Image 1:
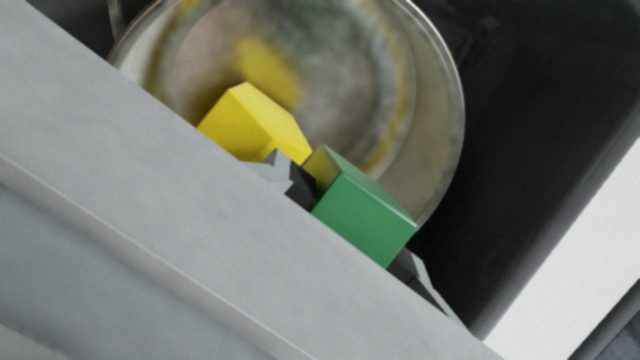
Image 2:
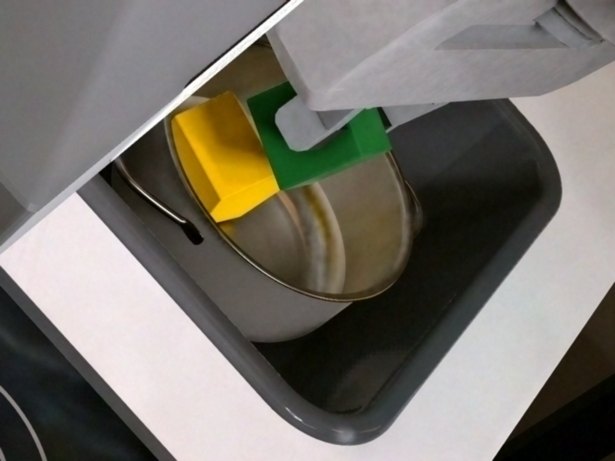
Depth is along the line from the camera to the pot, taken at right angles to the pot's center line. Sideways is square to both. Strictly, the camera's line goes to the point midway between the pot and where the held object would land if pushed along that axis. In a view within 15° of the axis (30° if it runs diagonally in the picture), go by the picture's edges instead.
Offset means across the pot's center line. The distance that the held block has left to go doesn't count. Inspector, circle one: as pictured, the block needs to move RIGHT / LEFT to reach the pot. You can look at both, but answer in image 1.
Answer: Left
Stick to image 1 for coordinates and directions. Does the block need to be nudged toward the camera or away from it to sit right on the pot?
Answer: Toward it
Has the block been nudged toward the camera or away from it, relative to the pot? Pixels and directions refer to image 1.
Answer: Away from it
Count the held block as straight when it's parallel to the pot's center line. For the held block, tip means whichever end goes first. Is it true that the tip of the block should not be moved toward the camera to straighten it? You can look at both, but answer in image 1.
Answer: No
